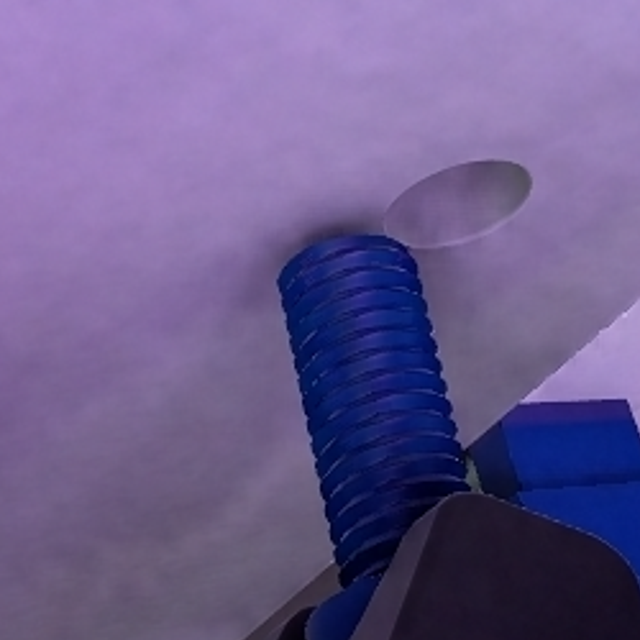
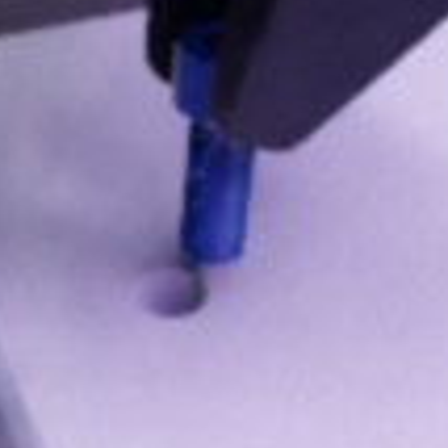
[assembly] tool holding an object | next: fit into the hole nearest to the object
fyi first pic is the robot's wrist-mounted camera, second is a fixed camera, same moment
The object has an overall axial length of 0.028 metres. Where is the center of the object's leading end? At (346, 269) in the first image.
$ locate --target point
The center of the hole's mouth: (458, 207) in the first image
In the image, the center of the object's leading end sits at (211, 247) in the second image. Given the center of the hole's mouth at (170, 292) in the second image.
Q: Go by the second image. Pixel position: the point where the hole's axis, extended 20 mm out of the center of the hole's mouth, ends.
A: (173, 155)
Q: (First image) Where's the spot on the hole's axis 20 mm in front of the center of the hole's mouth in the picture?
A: (567, 511)
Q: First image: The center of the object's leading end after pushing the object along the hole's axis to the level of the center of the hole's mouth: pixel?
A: (334, 231)
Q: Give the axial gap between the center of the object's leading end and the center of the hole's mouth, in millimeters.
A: 2.6
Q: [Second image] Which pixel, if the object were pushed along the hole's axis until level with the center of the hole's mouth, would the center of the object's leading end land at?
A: (210, 264)
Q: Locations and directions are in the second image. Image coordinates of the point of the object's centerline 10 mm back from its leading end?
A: (217, 179)
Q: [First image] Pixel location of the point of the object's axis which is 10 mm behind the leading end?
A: (384, 424)
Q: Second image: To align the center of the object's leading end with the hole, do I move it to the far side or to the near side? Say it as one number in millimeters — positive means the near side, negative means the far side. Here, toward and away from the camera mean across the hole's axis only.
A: 5.9
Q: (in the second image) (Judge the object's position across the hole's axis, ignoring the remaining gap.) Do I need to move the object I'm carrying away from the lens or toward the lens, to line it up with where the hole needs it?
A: I need to move it toward the lens.
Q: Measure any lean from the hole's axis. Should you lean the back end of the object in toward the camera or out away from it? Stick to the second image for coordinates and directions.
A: toward
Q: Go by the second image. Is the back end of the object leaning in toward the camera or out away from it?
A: away
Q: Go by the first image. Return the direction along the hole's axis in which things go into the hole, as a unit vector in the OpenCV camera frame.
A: [-0.27, -0.87, 0.42]
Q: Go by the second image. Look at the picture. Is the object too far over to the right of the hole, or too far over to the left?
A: right
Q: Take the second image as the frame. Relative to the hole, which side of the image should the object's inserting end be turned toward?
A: Right
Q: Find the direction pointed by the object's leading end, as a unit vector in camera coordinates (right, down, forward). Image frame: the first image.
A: [-0.21, -0.88, 0.43]
